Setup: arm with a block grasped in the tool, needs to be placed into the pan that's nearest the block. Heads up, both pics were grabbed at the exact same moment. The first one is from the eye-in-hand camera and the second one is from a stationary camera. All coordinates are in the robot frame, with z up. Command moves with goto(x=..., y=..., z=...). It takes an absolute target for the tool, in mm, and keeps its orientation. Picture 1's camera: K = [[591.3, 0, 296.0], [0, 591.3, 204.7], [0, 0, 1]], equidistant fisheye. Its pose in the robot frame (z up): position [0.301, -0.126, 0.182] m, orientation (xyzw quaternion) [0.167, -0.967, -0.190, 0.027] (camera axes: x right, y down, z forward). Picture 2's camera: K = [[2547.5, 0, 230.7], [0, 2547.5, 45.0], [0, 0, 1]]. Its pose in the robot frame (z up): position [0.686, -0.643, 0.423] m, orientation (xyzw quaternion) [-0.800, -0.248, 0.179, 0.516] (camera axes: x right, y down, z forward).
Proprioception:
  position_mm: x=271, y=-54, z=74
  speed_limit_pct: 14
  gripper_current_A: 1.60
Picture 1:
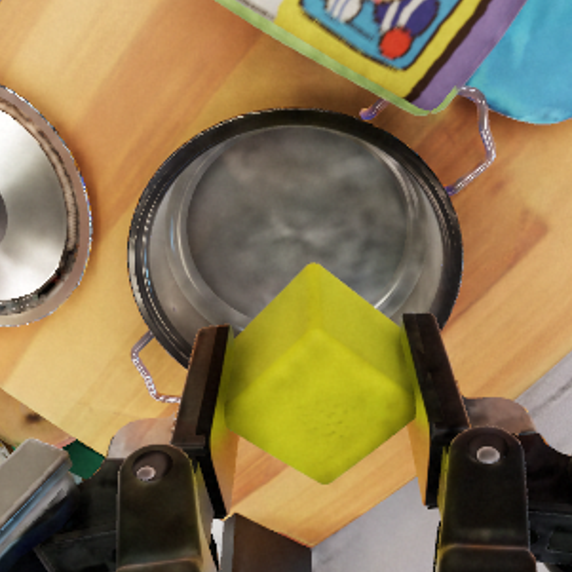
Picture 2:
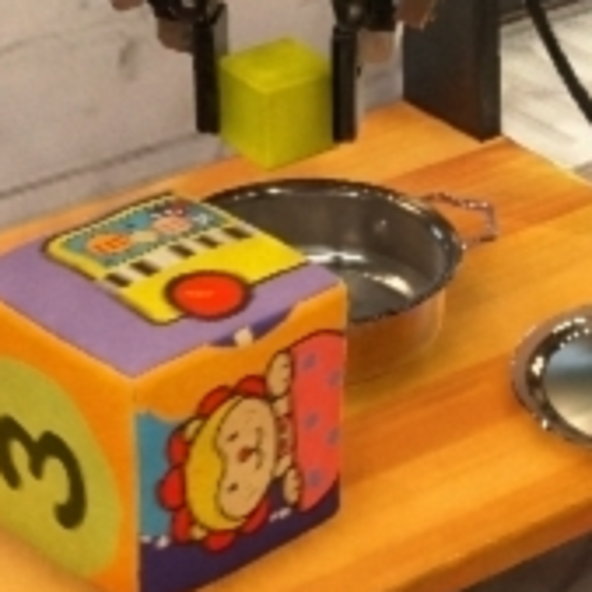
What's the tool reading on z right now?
74

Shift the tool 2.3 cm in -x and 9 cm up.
goto(x=248, y=-54, z=164)
